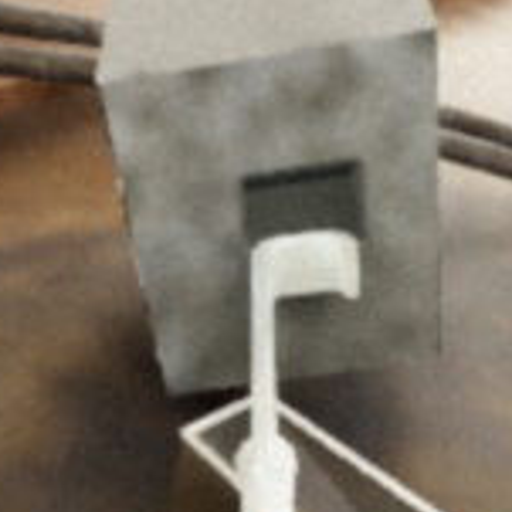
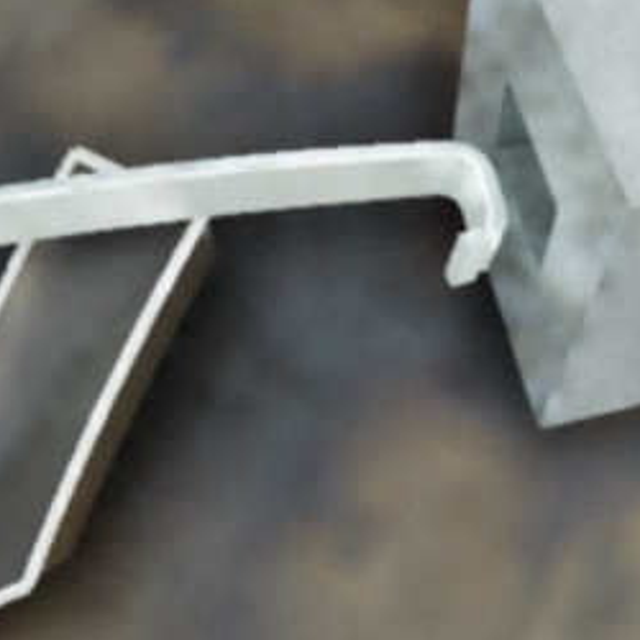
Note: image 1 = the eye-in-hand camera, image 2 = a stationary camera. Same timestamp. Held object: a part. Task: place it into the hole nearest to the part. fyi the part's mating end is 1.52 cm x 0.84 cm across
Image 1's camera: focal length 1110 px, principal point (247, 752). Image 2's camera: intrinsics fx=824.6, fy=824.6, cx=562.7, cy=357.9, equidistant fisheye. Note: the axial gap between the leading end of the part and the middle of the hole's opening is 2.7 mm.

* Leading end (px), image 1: (304, 261)
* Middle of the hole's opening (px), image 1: (302, 209)
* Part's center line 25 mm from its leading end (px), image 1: (311, 323)
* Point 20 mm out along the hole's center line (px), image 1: (309, 275)
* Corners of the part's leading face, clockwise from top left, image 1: (261, 237), (343, 226), (346, 284), (267, 294)
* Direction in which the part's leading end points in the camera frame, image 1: [0.00, -0.66, 0.75]
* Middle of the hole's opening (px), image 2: (523, 174)
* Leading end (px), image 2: (492, 208)
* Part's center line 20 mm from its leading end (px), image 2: (322, 224)
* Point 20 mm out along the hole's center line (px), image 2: (343, 204)
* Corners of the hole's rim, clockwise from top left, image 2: (507, 76), (558, 209), (539, 272), (494, 145)
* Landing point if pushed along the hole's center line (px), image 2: (514, 205)
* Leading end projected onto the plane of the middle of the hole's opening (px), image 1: (303, 252)
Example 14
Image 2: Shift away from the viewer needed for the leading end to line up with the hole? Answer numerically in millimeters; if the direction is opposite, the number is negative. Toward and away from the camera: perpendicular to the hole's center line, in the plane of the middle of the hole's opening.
-5.6
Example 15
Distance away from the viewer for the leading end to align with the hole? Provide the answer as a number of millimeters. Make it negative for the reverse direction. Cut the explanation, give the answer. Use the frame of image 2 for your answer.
-5.6
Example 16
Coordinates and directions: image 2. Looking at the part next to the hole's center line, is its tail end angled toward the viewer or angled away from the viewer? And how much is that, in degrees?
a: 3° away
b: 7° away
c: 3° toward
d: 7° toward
d
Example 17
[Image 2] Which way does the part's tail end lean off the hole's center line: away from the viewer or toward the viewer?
Toward
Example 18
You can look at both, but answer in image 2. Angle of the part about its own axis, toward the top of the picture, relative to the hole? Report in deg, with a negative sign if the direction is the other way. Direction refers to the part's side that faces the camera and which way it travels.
-1
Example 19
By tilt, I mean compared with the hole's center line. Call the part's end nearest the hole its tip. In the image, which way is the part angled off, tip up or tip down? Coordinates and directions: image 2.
Tip down
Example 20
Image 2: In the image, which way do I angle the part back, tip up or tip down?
Tip up
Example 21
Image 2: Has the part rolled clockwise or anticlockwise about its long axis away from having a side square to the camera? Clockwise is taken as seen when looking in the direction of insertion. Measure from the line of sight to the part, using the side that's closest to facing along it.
Anticlockwise
